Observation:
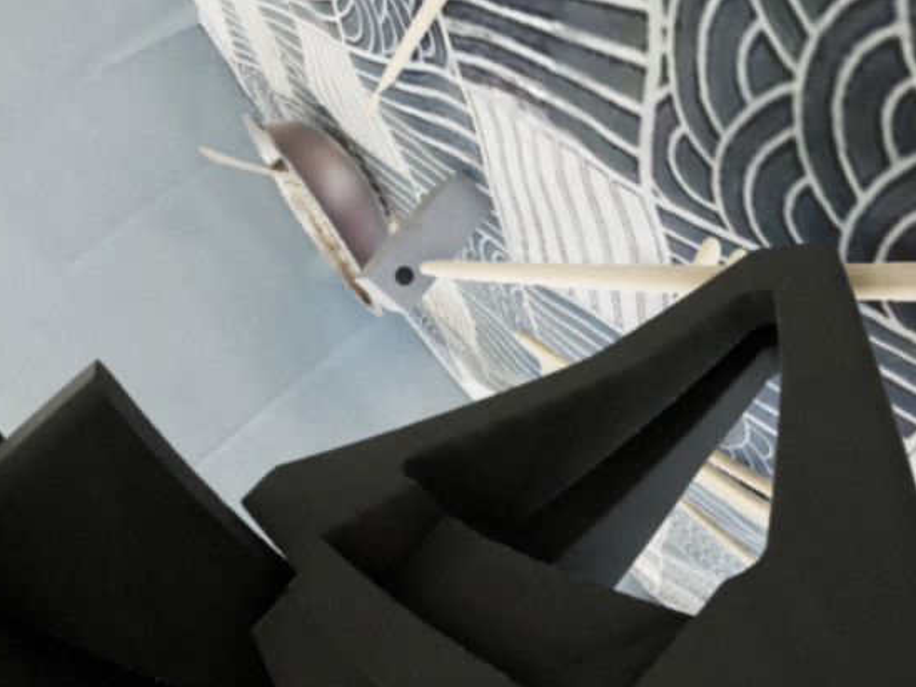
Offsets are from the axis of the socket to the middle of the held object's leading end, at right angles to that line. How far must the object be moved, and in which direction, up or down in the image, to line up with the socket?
2.6 mm down
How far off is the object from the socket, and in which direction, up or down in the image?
2.6 mm up
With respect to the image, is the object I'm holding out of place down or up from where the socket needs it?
up
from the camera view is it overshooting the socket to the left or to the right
to the right
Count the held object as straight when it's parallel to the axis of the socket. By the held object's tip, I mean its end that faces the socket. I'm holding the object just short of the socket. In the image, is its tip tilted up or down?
Up
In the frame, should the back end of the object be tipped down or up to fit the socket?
up
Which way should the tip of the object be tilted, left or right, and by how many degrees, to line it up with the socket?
Right, 13 degrees
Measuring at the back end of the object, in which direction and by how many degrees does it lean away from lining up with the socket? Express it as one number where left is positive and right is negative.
-13°
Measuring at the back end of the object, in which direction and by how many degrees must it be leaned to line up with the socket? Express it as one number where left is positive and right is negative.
+13°
